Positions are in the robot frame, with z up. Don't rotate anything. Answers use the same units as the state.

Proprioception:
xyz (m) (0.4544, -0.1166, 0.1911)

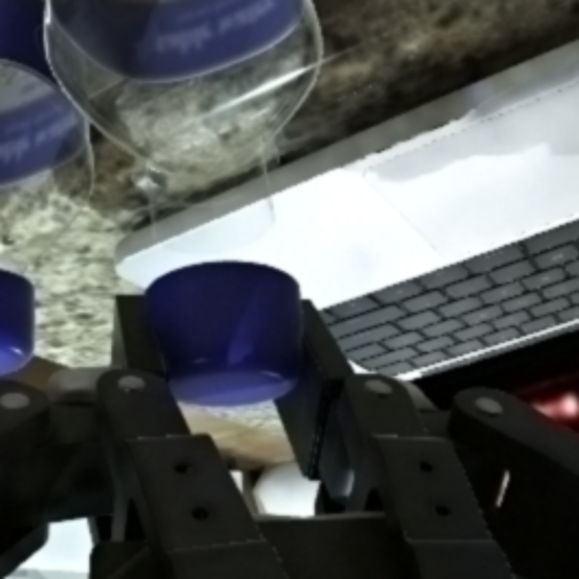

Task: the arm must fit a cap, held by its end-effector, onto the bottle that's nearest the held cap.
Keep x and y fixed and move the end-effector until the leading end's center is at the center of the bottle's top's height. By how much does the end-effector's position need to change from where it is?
(0.0000, 0.0000, -0.0142)

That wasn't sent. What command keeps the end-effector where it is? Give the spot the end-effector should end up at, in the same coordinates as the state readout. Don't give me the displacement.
(0.4544, -0.1166, 0.1911)
